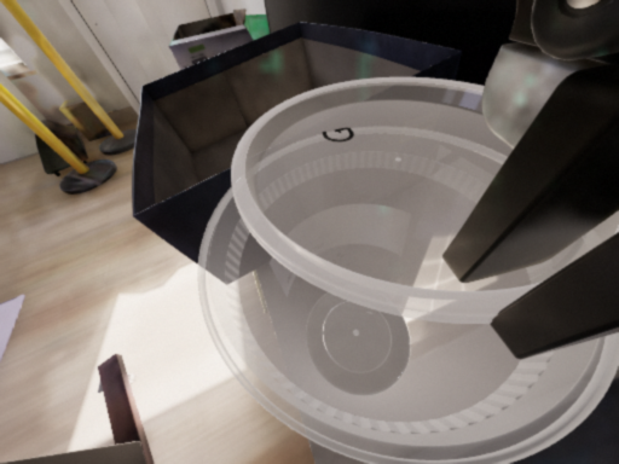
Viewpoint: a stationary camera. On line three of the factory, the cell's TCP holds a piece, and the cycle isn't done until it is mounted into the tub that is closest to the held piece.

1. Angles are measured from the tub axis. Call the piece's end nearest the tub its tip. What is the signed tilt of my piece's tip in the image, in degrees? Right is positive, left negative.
-3.2°
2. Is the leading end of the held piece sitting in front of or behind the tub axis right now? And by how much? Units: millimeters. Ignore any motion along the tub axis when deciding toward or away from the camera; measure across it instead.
23.2 mm behind
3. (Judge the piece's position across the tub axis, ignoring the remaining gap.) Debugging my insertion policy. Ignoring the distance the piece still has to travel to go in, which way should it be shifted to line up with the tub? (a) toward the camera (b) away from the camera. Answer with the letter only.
a
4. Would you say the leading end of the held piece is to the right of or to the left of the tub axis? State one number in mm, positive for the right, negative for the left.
5.4
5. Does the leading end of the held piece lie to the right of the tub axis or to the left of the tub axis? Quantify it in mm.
5.4 mm right
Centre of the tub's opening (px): (372, 217)
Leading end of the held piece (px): (398, 160)
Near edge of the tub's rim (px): (330, 428)
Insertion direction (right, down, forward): [0.13, 0.62, 0.77]
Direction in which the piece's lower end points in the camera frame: [0.07, 0.62, 0.78]
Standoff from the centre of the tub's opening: 6.3 mm
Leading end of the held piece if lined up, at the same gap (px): (373, 203)
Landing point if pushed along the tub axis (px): (395, 175)
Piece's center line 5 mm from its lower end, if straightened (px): (400, 148)
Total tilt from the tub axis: 3.2°
